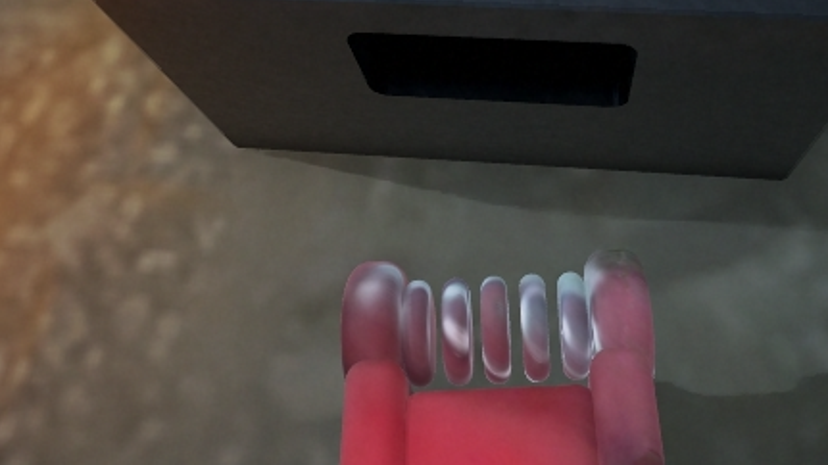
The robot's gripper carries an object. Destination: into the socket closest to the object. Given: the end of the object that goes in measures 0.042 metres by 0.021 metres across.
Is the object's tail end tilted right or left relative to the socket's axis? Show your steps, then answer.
Leading end at [494, 261]
20 mm back along its center line: [500, 396]
If it were straight, that would be at [482, 401]
The difference has a component of 16.1 px right
At about 7.21 px/mm, that's 16.1 / 7.21 = 2.2 mm
Its tail end leans asin(2.2 / 20) = 6° that way, so its leading end points left
So: right

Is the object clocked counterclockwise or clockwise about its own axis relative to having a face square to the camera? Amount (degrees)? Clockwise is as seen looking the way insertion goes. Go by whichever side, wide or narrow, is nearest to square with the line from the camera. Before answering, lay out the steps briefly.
Across its leading end, its midline runs from [358, 268] to [633, 254]
Square to the camera, that would run from [357, 266] to [632, 256]
So it's rolled about 2° counterclockwise
So: counterclockwise, 2°

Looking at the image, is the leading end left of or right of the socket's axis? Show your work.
Leading end at [494, 261], socket at [493, 72]
Gap along the axis ≈ 31.0 mm
Pushed straight in, it lands at [511, 74]
Its miss has a component of 17.9 px right
Scale that way ≈ 6.14 px/mm
Offset = 17.9 / 6.14 = 2.9 mm
So: right

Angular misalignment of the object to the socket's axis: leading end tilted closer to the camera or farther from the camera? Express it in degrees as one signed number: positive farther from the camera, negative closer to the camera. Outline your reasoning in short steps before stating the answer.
If it were straight, the object would be seen about 77° from end-on
It's seen about 65° from end-on
Its tail end leans 77 - 65 = 12° closer to the camera, so its leading end points farther from the camera
So: 12

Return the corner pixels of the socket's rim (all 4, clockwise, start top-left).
[342, 31], [639, 44], [626, 108], [372, 94]

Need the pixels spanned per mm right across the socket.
6.1

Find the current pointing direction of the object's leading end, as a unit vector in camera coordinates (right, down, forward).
[-0.02, -0.83, 0.56]

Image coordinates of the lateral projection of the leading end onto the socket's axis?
[475, 259]
